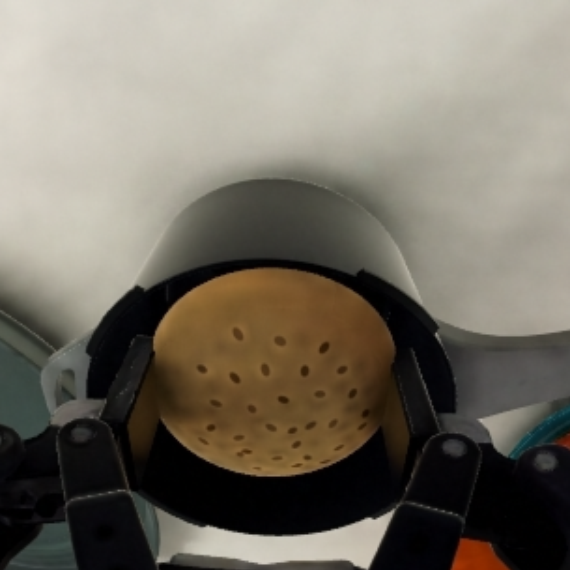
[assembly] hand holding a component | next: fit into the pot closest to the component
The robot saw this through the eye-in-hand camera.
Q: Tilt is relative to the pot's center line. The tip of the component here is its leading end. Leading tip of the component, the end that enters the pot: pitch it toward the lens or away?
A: Away

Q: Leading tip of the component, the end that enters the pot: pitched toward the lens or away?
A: Toward the lens

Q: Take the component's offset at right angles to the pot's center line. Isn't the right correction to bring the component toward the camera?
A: No

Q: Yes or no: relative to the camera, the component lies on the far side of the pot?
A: No
